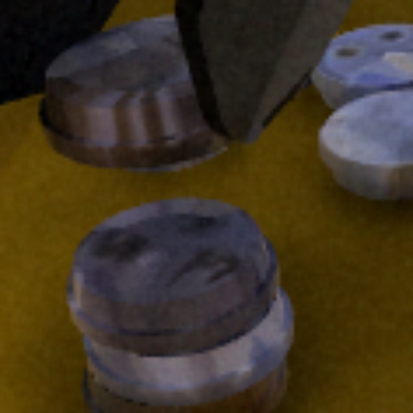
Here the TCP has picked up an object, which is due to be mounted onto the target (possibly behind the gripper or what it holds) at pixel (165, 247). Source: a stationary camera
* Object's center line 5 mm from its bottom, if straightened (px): (153, 71)
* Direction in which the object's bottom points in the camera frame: [0.18, 0.84, 0.51]
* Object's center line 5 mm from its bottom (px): (153, 71)
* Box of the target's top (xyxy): [71, 196, 262, 303]
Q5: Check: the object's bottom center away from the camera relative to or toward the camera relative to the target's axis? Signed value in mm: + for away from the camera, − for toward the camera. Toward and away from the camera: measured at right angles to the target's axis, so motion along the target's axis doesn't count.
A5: -5.0
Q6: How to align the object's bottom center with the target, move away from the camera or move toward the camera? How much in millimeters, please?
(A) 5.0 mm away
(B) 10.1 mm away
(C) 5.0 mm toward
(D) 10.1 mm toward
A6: A
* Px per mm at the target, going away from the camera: 4.4
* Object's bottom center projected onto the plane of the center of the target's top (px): (189, 265)
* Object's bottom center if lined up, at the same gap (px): (136, 97)
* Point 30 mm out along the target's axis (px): (120, 15)
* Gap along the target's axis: 20.0 mm
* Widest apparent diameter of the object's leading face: 239 px
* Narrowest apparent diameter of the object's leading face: 102 px
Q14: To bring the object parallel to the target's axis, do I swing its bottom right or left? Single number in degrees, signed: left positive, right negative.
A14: +1
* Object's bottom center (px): (161, 112)
